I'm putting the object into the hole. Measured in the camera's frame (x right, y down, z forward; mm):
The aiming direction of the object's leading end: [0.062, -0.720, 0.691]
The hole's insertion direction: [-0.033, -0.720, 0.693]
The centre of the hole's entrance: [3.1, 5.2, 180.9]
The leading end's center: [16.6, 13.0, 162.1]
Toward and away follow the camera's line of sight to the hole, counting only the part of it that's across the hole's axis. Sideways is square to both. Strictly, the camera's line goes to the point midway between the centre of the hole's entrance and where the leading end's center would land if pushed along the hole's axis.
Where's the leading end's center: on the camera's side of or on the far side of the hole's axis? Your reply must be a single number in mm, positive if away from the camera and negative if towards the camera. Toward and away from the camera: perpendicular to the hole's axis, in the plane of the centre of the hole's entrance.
-6.8

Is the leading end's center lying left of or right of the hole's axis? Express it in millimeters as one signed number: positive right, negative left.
+13.6

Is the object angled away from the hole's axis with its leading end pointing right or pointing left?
right
